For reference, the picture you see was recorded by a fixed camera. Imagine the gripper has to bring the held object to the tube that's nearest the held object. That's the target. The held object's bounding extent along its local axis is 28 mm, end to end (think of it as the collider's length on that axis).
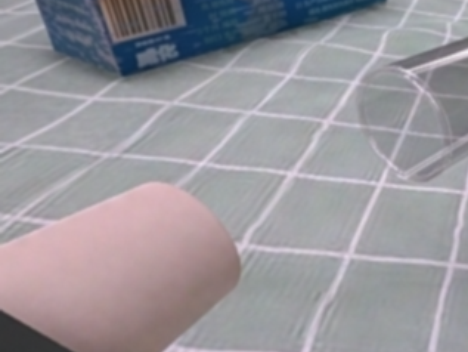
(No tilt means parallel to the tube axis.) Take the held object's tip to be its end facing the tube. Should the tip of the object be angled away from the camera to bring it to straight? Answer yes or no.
no

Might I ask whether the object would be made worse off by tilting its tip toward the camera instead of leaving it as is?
No

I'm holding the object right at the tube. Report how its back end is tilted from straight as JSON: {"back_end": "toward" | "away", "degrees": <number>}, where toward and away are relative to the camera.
{"back_end": "toward", "degrees": 9}

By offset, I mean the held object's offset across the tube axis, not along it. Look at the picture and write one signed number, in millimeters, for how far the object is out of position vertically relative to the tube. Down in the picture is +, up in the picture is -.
+1.3 mm

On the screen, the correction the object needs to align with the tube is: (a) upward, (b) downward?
(a) upward

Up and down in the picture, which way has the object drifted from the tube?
Down

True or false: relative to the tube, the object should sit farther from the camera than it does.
False

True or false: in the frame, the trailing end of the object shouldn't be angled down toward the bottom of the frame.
True

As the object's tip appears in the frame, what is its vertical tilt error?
Tip tilted up

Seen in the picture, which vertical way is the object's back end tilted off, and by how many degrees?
Down, 7°
